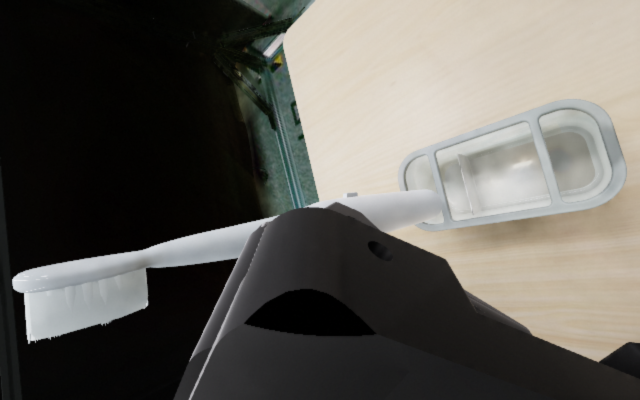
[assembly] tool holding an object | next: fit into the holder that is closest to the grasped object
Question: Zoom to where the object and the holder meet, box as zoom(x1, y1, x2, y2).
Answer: zoom(340, 110, 520, 290)
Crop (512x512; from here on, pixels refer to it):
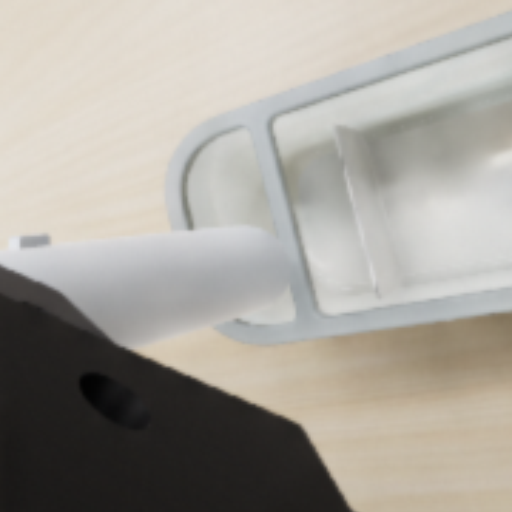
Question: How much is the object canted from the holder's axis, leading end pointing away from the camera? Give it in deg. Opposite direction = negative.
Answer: 0
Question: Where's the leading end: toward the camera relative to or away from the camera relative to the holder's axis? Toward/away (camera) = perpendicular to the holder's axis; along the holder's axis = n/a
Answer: Toward
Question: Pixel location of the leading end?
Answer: [248, 268]
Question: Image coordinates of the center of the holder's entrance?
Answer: [230, 232]
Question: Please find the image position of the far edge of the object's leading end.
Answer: [208, 274]
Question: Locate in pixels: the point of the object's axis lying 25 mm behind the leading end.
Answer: [212, 275]
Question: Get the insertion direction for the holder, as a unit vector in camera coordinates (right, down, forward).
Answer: [0.67, -0.07, 0.74]
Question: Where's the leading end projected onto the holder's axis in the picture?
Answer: [188, 237]
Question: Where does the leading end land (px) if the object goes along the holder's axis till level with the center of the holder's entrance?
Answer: [287, 260]
